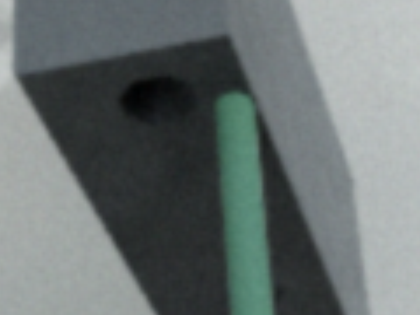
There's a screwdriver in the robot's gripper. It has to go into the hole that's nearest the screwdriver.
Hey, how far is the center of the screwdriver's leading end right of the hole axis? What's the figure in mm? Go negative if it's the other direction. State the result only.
8.9
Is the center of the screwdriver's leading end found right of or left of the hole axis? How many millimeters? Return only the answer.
right, 8.9 mm
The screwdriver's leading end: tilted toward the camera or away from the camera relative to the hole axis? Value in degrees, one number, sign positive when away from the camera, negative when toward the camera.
-1
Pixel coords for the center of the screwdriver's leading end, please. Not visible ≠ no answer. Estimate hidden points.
(235, 104)
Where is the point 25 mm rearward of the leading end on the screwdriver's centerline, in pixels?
(251, 300)
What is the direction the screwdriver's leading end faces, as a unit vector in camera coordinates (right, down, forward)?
[-0.06, -0.73, 0.68]
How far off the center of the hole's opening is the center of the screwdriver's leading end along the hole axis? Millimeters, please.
0.6 mm
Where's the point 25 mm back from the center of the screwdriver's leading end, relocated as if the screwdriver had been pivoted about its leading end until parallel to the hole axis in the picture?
(251, 298)
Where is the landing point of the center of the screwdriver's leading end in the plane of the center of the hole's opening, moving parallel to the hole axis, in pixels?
(234, 99)
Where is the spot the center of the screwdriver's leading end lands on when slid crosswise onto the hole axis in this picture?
(159, 106)
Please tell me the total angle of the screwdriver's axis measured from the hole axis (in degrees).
1°
